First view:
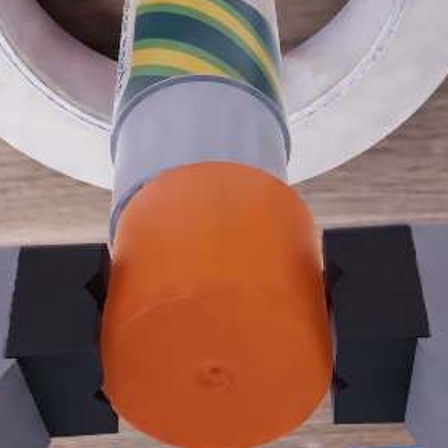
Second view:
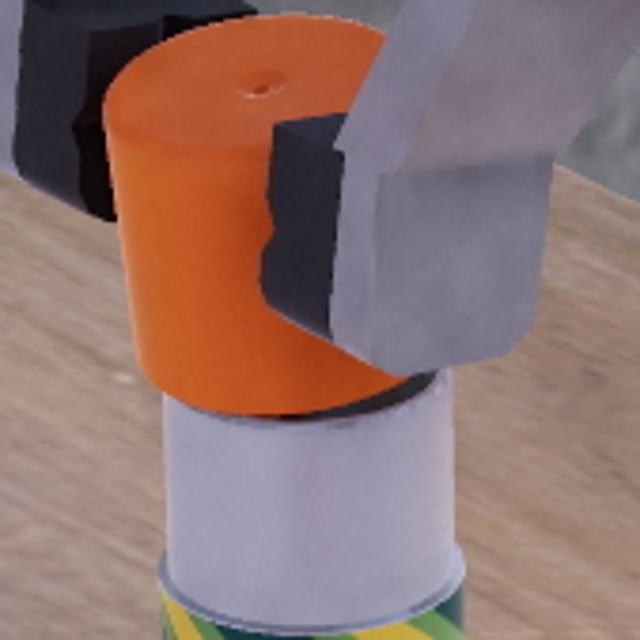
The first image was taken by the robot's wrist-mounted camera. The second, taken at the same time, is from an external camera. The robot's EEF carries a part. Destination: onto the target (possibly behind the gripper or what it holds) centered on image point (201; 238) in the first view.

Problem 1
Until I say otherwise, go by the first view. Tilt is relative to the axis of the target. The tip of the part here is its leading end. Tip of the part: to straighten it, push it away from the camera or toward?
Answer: Toward
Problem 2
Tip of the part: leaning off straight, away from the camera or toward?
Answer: Away
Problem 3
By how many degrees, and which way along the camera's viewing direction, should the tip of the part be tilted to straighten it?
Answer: 7° toward the camera
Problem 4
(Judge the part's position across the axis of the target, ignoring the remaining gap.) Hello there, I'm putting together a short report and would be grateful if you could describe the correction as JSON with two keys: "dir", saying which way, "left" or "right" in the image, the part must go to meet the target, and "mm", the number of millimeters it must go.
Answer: {"dir": "left", "mm": 1.9}
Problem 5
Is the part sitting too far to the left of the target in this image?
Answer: No
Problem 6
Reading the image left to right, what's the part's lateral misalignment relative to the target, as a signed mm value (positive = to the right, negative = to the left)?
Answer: +1.9 mm
